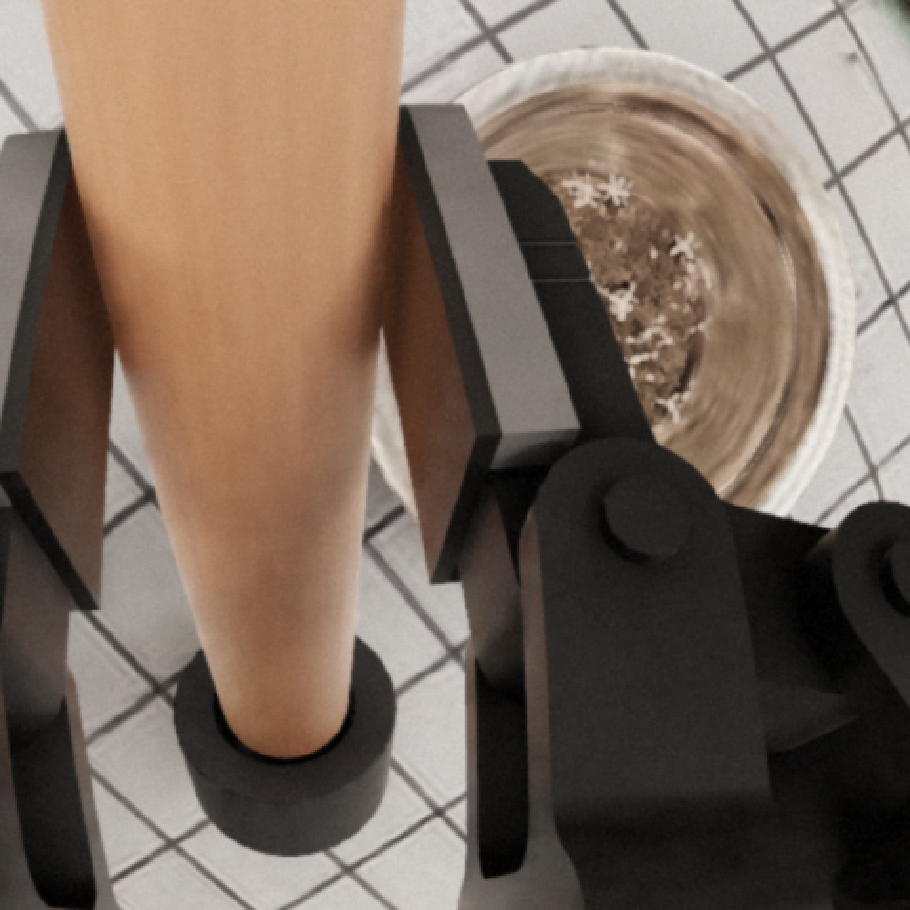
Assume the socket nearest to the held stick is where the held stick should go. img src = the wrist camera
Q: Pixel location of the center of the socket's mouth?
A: (284, 702)
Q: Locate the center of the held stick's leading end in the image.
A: (285, 701)
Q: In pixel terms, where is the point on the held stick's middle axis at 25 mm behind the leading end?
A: (280, 656)
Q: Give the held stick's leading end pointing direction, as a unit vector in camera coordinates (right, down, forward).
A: [-0.03, 0.56, 0.83]
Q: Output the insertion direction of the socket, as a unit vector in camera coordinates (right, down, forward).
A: [-0.02, 0.72, 0.69]
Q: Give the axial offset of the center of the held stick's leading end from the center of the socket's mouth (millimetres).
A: 3.9
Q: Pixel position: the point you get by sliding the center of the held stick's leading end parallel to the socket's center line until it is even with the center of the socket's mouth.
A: (286, 710)
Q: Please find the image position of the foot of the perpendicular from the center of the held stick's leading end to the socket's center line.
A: (283, 692)
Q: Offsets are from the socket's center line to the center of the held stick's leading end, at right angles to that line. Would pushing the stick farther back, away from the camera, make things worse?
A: No
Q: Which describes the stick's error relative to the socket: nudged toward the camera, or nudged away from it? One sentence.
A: It's nudged toward the camera.
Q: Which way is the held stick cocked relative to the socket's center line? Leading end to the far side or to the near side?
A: far side
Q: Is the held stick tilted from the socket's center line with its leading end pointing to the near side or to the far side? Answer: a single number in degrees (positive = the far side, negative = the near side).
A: 12
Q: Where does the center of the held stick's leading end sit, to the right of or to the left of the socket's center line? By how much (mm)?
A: 0.4 mm right
